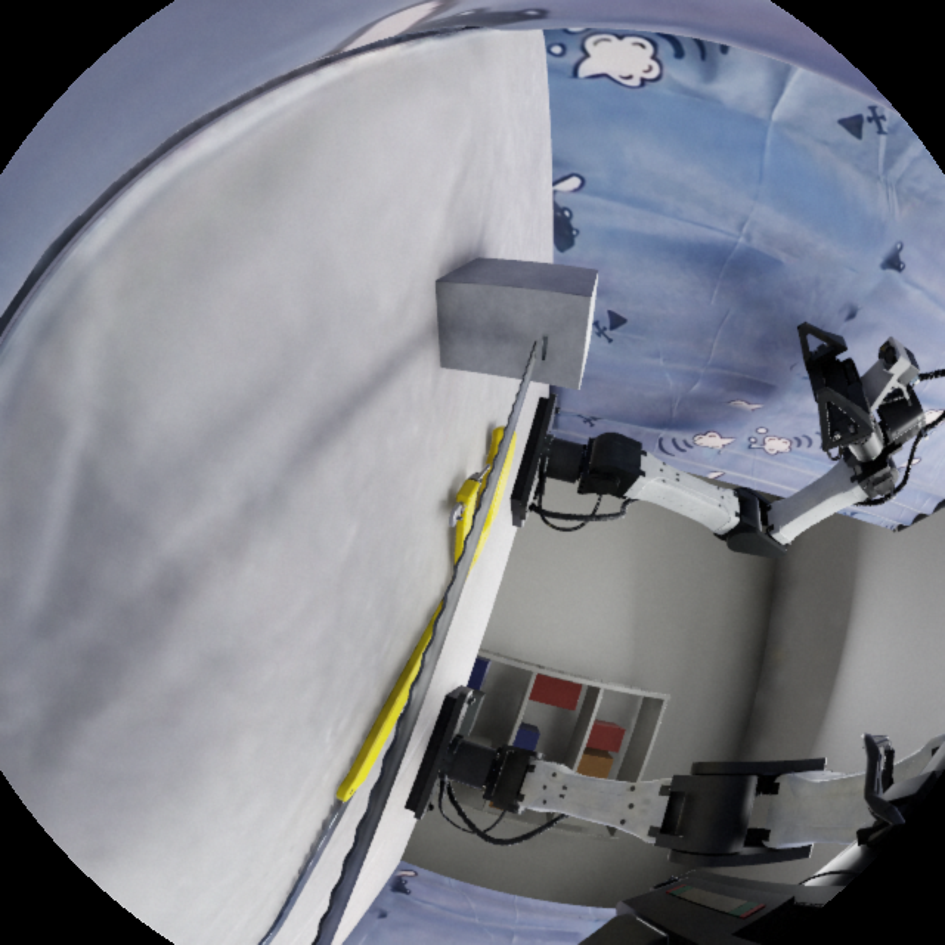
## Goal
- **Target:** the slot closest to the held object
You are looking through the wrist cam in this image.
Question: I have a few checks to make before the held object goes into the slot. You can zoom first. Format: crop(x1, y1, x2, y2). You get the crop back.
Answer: crop(470, 280, 620, 430)
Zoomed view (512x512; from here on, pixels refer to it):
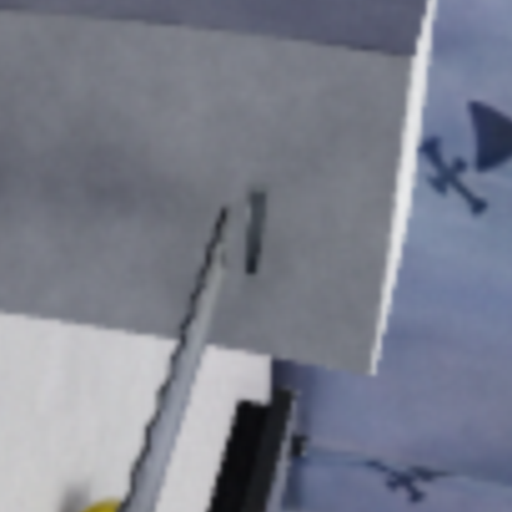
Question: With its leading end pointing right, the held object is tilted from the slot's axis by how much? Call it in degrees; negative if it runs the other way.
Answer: -4
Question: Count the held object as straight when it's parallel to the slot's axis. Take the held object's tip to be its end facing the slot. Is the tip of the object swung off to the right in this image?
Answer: No.
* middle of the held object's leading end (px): [229, 230]
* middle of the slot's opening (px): [253, 232]
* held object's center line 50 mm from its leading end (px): [161, 442]
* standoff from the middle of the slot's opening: 2.1 mm
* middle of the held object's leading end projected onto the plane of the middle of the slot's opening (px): [232, 224]
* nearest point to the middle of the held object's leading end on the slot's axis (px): [250, 239]
